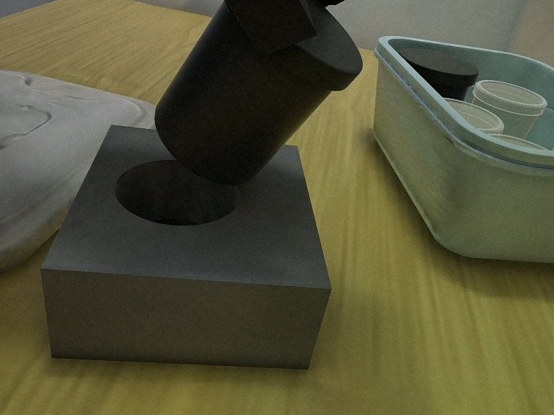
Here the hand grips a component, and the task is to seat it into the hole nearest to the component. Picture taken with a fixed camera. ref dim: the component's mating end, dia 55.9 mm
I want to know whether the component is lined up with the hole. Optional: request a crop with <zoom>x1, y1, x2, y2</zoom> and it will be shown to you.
<zoom>40, 0, 350, 310</zoom>
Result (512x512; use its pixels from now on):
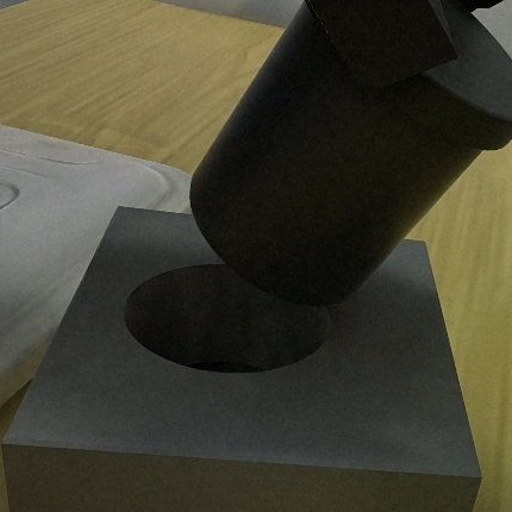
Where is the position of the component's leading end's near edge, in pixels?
(264, 295)
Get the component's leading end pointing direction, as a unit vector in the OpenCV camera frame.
[-0.58, 0.59, 0.56]
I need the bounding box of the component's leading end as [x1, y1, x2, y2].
[187, 163, 356, 310]
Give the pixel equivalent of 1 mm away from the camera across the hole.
1.9
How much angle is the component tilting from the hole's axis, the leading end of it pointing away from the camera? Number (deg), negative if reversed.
12
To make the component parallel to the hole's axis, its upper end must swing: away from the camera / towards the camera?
Away
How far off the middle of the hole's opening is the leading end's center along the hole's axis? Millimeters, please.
19.1 mm
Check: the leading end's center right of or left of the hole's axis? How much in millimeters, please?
Right, 11.2 mm
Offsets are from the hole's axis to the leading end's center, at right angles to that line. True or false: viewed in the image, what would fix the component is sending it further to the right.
False
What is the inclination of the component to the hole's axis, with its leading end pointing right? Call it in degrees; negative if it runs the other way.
-25
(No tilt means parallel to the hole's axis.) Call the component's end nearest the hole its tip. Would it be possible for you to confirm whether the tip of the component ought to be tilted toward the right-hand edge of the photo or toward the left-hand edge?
It ought to be tilted toward the right-hand edge.
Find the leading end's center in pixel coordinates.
(276, 233)
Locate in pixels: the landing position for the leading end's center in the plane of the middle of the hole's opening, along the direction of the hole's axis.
(271, 291)
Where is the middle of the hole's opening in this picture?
(230, 313)
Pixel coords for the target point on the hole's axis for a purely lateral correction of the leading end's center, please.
(233, 253)
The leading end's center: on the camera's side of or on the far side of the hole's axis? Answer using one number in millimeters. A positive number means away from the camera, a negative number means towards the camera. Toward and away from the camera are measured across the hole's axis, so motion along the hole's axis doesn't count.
14.3
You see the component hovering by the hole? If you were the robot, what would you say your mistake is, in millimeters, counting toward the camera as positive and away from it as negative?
-14.3 mm
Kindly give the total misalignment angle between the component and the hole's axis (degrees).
28°
